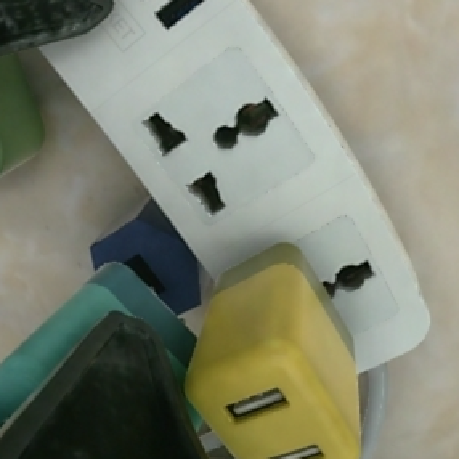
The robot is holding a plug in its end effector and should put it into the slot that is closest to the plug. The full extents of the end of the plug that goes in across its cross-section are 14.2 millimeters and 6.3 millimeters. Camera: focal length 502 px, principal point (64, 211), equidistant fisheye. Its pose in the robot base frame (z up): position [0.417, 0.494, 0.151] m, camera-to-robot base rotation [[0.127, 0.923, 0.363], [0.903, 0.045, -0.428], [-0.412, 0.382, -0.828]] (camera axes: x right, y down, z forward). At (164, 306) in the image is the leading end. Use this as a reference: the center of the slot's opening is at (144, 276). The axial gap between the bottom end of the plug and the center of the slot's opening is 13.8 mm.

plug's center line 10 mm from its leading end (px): (152, 324)
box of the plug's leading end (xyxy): [141, 283, 187, 328]
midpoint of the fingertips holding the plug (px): (48, 351)
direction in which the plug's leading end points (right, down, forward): [0.49, -0.33, 0.81]
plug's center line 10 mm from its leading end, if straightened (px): (155, 326)
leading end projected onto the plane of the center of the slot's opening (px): (175, 282)
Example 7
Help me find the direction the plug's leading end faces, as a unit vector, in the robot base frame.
[0.05, 0.08, -1.00]
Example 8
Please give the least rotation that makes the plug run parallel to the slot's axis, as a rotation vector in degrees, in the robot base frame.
[-5, 3, 0]
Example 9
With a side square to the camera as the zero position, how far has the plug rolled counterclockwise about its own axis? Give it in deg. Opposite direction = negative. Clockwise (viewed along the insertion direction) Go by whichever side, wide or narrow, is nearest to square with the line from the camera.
-14
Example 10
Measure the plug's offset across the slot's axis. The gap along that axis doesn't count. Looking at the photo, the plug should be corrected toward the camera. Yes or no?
No
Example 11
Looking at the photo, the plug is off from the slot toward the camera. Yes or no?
Yes
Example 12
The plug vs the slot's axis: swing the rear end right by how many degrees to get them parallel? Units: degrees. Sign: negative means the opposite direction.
5
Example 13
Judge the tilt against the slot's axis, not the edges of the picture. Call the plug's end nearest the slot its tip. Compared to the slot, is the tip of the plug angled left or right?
Right.
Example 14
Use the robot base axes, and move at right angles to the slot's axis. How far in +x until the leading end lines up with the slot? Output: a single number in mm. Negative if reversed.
-0.9
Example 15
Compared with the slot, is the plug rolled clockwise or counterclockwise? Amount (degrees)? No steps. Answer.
counterclockwise, 12°
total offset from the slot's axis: 10.0 mm
